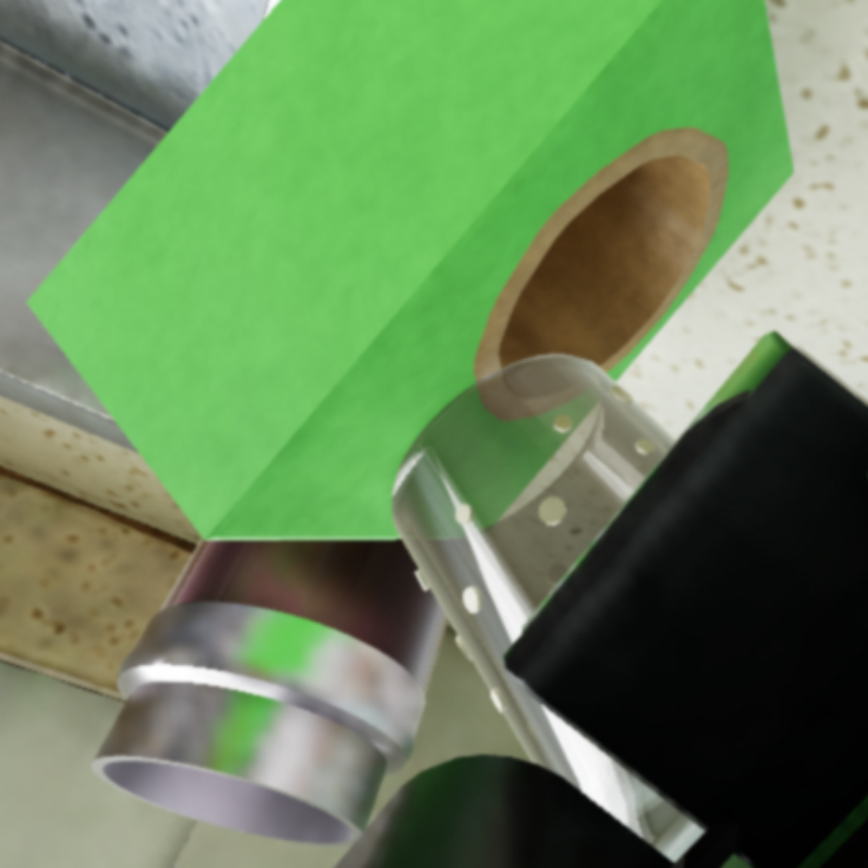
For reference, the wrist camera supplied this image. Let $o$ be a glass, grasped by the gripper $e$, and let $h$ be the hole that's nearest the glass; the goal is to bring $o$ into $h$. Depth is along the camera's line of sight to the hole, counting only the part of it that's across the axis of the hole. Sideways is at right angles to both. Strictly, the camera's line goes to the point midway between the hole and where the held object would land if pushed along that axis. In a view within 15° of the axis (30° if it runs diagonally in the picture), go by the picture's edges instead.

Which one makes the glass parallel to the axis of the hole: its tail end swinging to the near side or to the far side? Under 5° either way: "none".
Far side
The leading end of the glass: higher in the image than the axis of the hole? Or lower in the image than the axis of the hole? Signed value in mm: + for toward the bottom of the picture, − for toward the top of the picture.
+33.2
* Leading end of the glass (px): [504, 450]
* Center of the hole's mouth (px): [612, 284]
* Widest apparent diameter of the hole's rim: 296 px
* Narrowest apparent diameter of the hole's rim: 123 px
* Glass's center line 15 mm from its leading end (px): [554, 512]
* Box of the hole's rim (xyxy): [500, 155, 710, 397]
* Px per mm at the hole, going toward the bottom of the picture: 5.8
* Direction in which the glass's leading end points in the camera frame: [-0.60, -0.59, 0.53]
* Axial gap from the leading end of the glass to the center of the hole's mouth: 4.3 mm
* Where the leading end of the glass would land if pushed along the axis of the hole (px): [488, 434]
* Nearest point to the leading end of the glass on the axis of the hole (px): [629, 299]
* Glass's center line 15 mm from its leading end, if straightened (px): [564, 510]
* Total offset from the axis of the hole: 33.5 mm
